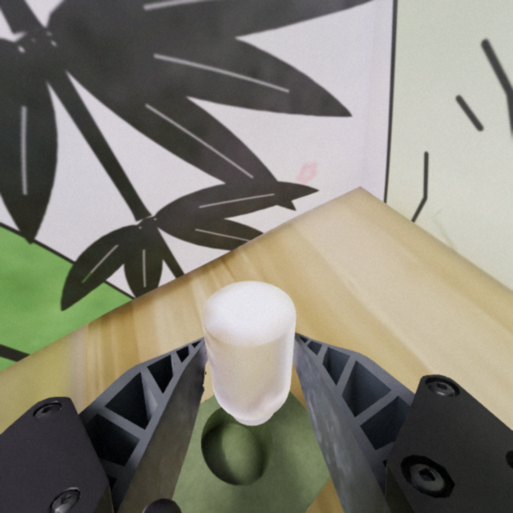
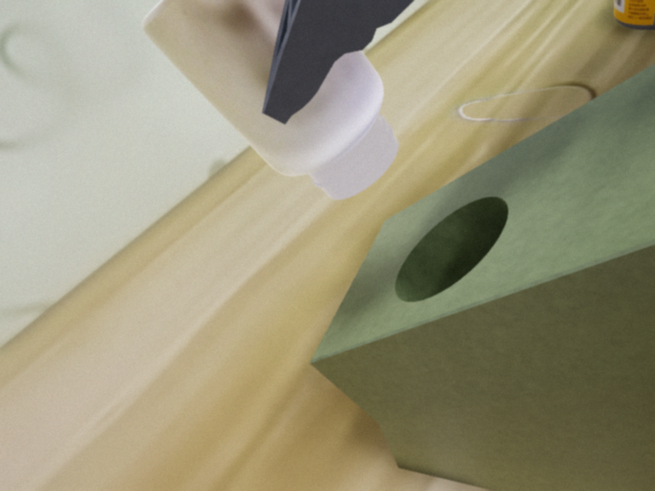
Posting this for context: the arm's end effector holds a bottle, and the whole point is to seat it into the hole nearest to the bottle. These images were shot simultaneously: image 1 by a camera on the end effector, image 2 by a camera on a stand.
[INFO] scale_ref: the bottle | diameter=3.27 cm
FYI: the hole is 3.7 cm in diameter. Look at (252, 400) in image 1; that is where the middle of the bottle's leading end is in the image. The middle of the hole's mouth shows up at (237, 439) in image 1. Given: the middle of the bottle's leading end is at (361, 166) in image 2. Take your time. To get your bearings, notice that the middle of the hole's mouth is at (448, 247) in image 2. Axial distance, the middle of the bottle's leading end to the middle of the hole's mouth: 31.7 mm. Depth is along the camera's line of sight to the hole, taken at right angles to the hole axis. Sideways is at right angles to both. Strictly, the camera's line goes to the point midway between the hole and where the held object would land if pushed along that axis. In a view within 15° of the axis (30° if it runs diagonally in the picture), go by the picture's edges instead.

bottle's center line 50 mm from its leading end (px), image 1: (249, 319)
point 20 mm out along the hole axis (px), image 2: (397, 195)
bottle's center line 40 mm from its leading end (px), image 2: (251, 35)
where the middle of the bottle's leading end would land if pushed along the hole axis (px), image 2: (444, 252)
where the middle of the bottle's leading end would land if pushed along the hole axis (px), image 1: (237, 436)

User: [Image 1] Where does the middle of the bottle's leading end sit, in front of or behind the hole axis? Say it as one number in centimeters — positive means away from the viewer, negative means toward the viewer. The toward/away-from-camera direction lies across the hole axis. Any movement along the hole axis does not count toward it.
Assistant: 0.14

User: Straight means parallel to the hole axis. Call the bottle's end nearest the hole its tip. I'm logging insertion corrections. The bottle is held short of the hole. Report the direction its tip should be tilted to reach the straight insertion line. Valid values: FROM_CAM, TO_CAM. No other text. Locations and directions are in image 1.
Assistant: TO_CAM

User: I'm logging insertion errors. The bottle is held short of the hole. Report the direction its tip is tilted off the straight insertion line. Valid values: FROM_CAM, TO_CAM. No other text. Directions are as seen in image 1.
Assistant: FROM_CAM
